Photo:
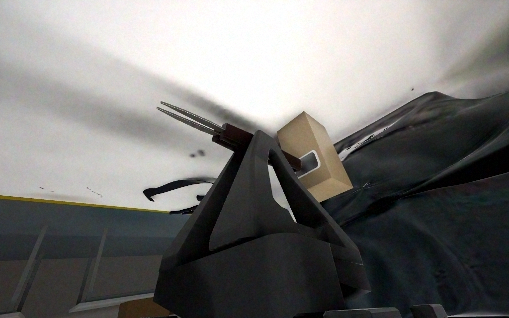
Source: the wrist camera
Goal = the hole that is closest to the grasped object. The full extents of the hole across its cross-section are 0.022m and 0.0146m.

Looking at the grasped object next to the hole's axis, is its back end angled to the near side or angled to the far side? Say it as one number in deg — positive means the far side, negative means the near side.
0.9
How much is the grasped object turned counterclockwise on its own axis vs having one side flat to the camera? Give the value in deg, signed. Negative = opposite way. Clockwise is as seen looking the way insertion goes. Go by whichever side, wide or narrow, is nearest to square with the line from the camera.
25.1
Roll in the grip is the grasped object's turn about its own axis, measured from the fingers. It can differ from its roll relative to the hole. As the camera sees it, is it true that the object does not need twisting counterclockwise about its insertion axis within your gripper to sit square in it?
No
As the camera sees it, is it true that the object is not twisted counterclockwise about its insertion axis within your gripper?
Yes
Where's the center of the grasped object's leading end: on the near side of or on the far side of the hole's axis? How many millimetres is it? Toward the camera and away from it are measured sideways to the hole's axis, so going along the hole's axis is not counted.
3.4 mm to the near side
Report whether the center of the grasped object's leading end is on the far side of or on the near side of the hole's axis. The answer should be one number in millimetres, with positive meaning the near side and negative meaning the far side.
3.4
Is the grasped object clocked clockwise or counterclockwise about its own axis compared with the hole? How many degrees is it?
23.5 degrees clockwise
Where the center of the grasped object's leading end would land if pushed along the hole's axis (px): (305, 171)
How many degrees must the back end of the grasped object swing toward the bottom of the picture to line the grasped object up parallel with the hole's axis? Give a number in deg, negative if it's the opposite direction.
0.6
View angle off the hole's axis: 37.0 degrees
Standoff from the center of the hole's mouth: 12.4 mm
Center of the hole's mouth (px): (305, 164)
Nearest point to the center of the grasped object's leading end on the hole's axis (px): (296, 160)
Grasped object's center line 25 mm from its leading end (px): (276, 158)
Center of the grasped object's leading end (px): (297, 167)
